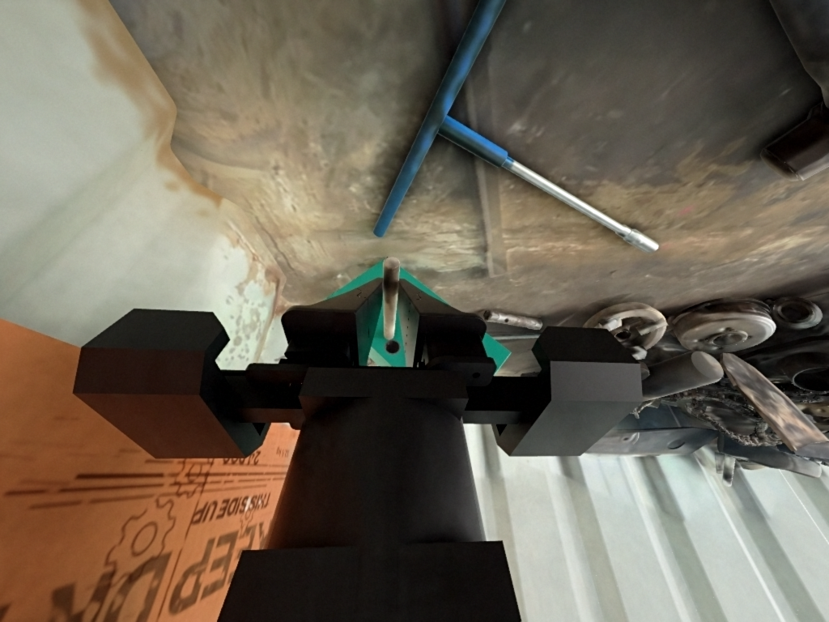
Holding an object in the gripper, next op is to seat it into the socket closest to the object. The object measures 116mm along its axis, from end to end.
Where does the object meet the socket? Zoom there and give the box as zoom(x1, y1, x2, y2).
zoom(350, 280, 450, 380)
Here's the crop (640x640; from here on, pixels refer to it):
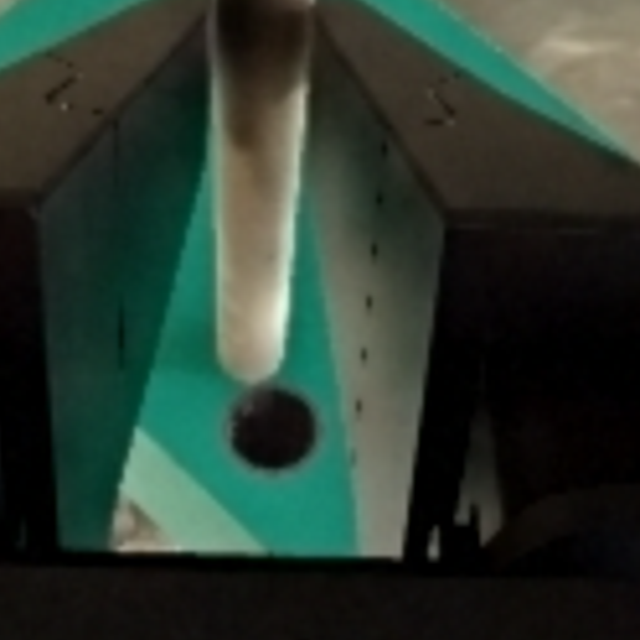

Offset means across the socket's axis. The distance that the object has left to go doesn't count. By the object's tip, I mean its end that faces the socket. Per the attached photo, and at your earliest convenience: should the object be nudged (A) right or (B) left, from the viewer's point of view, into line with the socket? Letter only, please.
A

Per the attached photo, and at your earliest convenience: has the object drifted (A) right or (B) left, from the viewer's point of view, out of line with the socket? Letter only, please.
B

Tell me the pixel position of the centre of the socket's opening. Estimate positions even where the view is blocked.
(273, 429)

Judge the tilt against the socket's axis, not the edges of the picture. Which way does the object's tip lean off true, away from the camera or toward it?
Away

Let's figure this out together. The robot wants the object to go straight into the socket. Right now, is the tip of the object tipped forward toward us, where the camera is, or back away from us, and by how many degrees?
Back away from us, 5 degrees.

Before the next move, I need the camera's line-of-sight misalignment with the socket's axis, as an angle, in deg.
24°

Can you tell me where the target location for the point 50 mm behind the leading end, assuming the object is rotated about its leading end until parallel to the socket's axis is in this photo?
(257, 177)

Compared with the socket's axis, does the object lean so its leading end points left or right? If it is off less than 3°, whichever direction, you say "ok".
ok

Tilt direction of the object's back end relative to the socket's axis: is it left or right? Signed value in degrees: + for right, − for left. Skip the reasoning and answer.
0

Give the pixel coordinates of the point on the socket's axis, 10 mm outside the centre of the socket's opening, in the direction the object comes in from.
(275, 401)

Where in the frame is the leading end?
(250, 354)

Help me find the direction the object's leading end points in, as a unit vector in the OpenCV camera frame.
[-0.10, 0.46, 0.88]

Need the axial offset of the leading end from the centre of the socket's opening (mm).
5.6 mm

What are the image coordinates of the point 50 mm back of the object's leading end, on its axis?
(255, 208)

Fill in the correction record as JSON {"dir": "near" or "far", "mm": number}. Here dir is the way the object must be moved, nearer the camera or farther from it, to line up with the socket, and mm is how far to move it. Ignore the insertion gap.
{"dir": "near", "mm": 9.8}

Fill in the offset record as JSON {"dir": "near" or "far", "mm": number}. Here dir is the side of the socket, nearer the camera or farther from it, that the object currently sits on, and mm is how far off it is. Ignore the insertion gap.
{"dir": "far", "mm": 9.8}

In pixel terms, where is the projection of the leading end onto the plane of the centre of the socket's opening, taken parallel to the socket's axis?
(249, 371)
